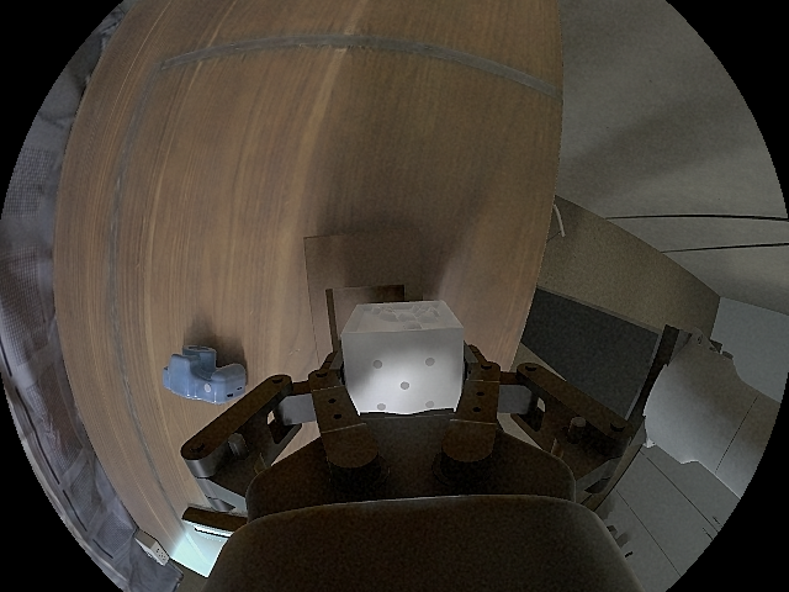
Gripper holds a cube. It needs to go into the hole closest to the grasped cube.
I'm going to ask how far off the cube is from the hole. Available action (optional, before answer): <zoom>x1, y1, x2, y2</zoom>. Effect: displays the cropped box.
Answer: <zoom>300, 160, 540, 400</zoom>
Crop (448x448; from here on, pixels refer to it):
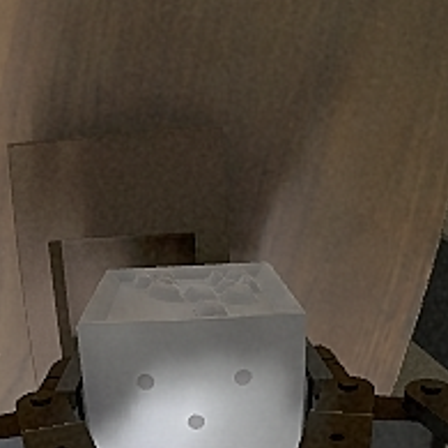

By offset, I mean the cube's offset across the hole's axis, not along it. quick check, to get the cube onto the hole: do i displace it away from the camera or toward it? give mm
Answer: toward the camera, 3.2 mm

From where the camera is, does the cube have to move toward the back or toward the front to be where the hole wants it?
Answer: front

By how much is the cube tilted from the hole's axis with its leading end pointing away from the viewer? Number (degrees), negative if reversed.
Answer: -1

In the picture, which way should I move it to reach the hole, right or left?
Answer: left

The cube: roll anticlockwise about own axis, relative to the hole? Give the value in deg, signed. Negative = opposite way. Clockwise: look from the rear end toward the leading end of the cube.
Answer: -1
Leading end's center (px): (191, 342)
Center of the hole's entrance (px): (127, 309)
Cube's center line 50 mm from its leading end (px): (195, 417)
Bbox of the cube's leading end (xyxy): [106, 261, 268, 413]
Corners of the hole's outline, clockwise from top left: (48, 241), (196, 231), (203, 372), (65, 378)
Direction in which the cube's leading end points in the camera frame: [0.00, -0.21, 0.98]

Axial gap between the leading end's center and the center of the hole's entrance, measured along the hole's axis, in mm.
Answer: Unclear from this far: roughly 13 to 34 mm. A closer look would settle it.
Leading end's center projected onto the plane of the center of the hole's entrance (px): (189, 323)
